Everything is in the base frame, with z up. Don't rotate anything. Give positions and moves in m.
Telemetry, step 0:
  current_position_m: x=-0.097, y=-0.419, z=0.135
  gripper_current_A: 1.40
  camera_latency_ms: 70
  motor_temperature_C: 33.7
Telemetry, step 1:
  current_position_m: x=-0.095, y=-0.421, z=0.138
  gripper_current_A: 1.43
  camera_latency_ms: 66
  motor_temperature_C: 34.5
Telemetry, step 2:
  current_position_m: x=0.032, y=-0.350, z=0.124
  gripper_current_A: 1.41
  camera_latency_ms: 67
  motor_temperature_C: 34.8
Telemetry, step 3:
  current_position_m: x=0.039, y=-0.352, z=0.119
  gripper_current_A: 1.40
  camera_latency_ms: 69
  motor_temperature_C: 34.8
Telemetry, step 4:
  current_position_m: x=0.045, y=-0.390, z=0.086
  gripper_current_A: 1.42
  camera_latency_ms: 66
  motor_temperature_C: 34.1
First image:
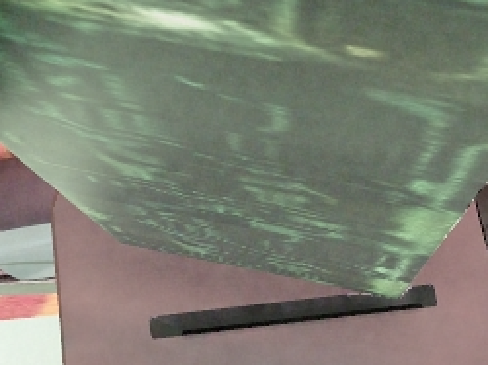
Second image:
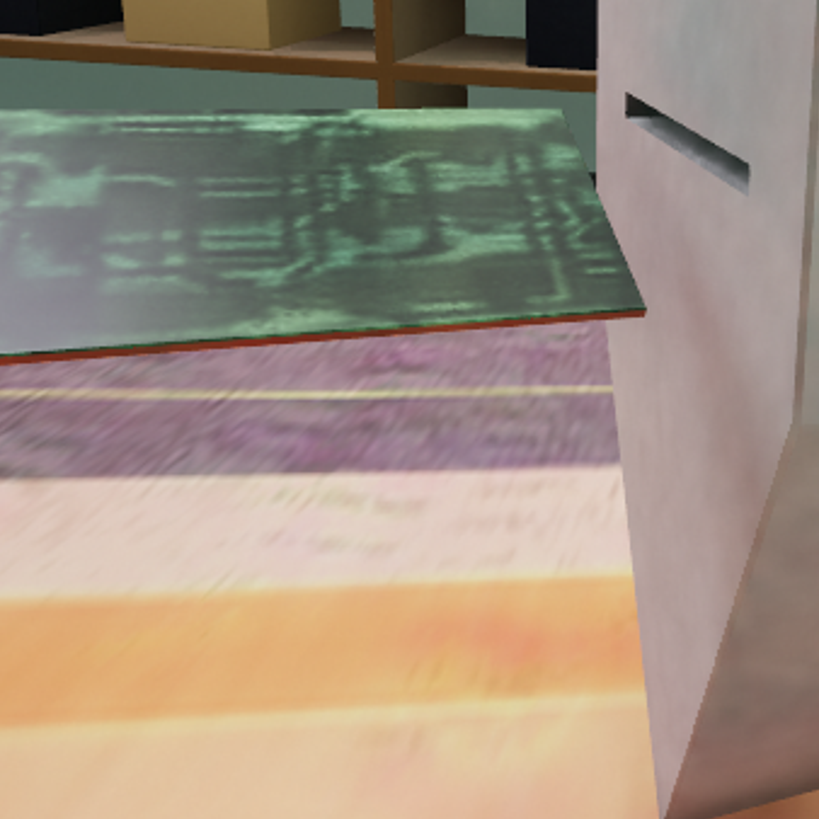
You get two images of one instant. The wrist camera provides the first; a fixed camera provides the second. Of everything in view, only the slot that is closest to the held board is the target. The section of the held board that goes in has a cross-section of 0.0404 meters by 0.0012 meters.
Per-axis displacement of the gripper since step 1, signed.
x=0.140, y=0.031, z=-0.052
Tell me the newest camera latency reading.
66 ms
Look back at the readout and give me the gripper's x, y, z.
x=0.045, y=-0.390, z=0.086
